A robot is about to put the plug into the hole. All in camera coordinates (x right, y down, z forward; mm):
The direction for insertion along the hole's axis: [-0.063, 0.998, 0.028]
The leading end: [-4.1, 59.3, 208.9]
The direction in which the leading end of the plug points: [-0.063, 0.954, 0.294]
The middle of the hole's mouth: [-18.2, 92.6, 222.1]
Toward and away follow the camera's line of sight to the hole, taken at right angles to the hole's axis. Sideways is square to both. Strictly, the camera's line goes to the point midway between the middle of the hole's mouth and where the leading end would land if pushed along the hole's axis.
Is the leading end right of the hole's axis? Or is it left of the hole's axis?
Right
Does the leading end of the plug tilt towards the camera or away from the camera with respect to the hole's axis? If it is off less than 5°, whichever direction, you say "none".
Away
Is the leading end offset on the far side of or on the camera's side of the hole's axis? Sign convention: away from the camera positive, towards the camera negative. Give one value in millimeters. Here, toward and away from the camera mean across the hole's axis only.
-13
